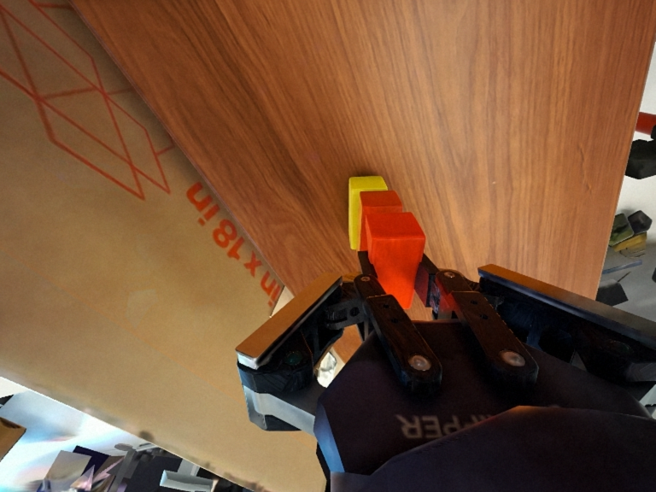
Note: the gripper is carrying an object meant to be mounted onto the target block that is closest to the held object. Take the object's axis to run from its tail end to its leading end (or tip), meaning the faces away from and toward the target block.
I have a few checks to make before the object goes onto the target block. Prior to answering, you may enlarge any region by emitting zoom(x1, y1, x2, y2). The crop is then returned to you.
zoom(290, 120, 460, 290)
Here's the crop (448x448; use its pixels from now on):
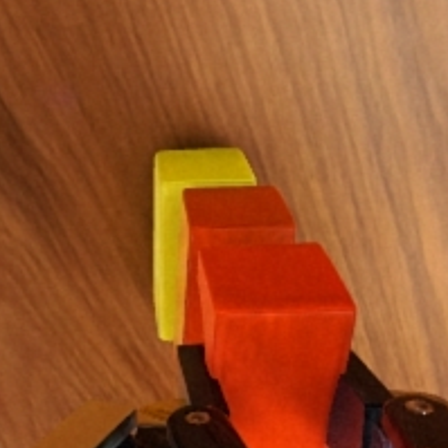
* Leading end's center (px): [248, 340]
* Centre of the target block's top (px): [233, 319]
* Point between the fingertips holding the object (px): [254, 375]
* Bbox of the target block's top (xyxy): [179, 223, 299, 398]
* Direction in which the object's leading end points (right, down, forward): [0.00, -0.59, 0.81]
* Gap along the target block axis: 15.9 mm
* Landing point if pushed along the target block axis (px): [238, 308]
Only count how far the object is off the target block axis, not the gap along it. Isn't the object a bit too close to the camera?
Yes
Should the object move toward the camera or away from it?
away
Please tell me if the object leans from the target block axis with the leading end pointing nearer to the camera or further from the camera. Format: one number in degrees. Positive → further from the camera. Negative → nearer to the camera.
-1
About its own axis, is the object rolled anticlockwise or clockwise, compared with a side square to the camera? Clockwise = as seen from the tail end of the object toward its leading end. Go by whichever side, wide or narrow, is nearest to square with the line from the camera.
Clockwise
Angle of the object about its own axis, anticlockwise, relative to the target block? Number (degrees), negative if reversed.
1
